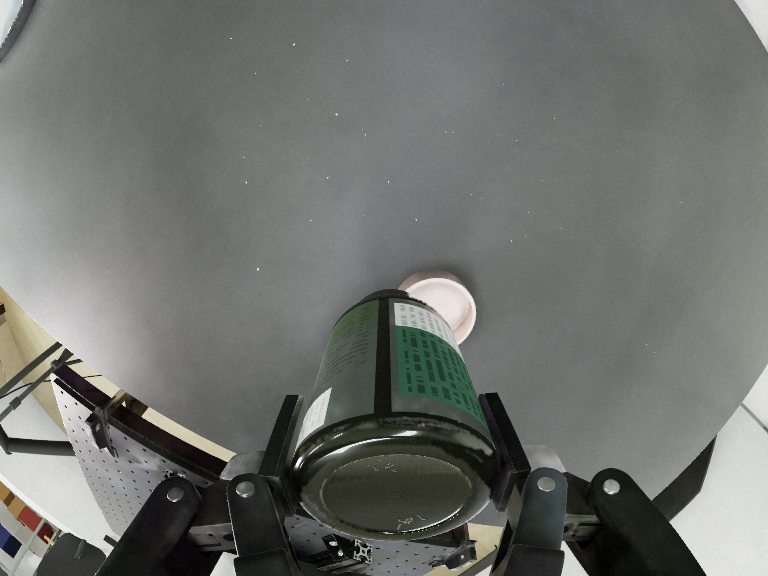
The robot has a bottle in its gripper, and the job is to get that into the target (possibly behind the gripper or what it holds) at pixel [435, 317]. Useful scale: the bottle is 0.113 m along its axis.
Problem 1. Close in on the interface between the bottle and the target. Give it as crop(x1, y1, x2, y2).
crop(210, 236, 550, 576)
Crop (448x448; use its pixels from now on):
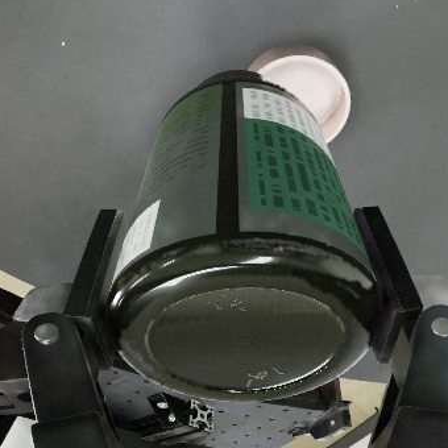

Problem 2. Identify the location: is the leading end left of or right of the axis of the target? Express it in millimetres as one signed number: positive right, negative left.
-27

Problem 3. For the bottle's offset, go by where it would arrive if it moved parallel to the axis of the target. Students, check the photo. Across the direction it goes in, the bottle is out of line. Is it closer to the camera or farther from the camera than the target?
Closer

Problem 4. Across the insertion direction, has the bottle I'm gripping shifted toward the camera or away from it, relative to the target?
It has shifted toward the camera.

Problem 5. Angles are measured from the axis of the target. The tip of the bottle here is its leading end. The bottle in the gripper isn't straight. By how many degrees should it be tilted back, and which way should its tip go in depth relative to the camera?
1.6°, tip toward the camera

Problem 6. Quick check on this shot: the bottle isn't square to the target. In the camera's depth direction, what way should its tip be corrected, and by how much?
Toward the camera, 1.6°
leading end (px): (238, 121)
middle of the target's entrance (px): (296, 107)
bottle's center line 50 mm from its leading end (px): (240, 189)
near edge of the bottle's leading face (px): (228, 70)
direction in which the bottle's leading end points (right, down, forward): [0.00, -0.35, 0.94]
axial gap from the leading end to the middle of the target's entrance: 19 mm
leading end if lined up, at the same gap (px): (301, 127)
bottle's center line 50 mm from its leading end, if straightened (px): (239, 192)
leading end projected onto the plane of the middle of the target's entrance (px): (237, 101)
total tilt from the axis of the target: 1.7°
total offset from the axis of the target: 28 mm
